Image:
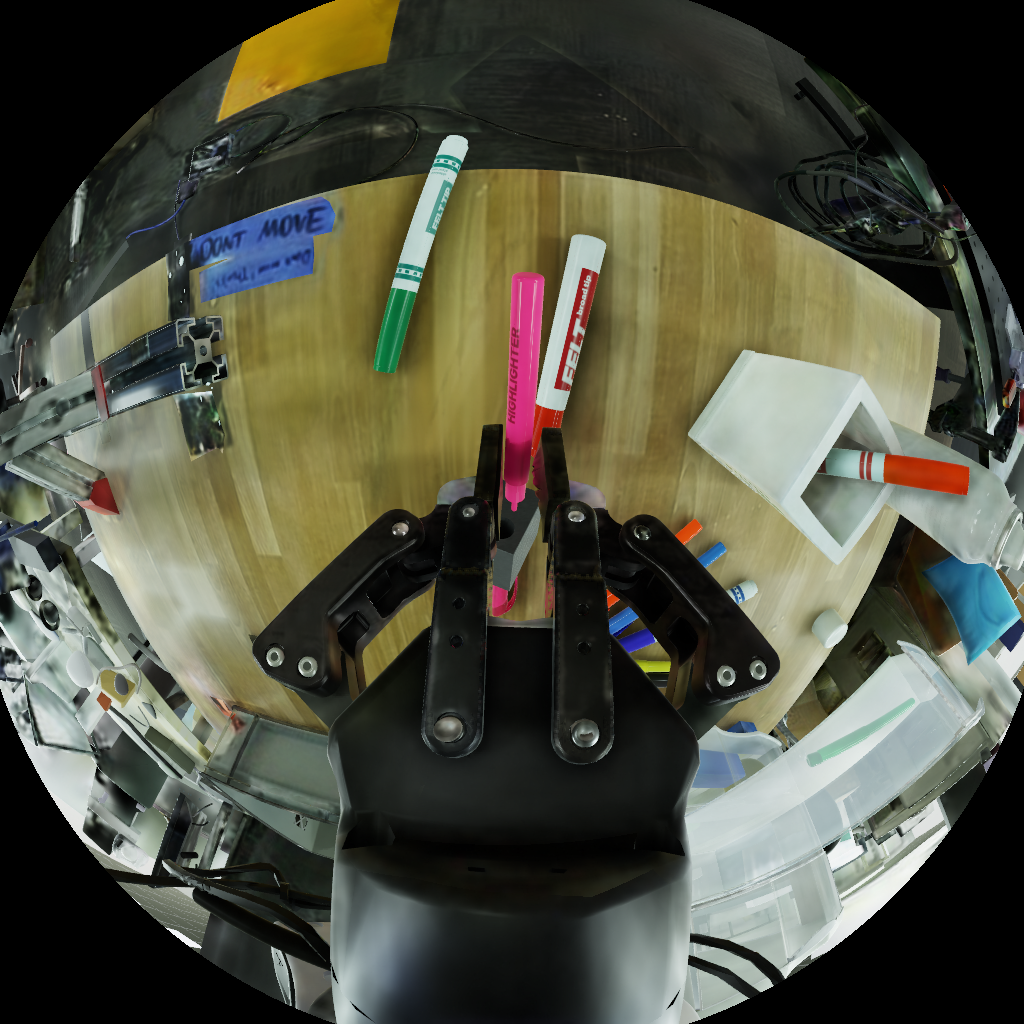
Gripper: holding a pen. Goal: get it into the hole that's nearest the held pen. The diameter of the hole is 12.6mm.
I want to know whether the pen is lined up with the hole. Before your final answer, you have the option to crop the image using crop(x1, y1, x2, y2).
crop(440, 420, 570, 550)
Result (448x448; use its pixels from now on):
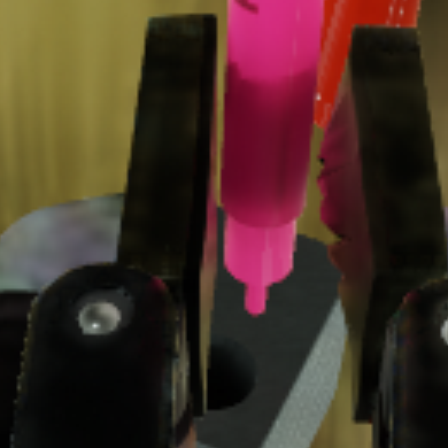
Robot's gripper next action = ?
Shift the pen 5.2 mm left and 1.9 mm towards the camera. Then guide it straight in.
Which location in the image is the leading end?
(255, 311)
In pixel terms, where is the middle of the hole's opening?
(209, 371)
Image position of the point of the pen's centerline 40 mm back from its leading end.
(270, 60)
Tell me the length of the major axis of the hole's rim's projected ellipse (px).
96 px
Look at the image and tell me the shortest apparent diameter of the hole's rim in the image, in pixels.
75 px
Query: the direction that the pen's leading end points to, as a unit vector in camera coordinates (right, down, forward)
[-0.04, 0.64, 0.77]
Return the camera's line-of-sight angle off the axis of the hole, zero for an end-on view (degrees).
37.8°
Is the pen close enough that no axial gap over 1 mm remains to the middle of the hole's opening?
No
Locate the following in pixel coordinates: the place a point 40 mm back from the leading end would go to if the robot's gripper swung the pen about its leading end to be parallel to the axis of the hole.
(280, 59)
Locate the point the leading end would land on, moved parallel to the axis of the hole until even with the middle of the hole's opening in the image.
(250, 363)
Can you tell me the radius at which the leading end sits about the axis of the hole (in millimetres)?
5.5 mm
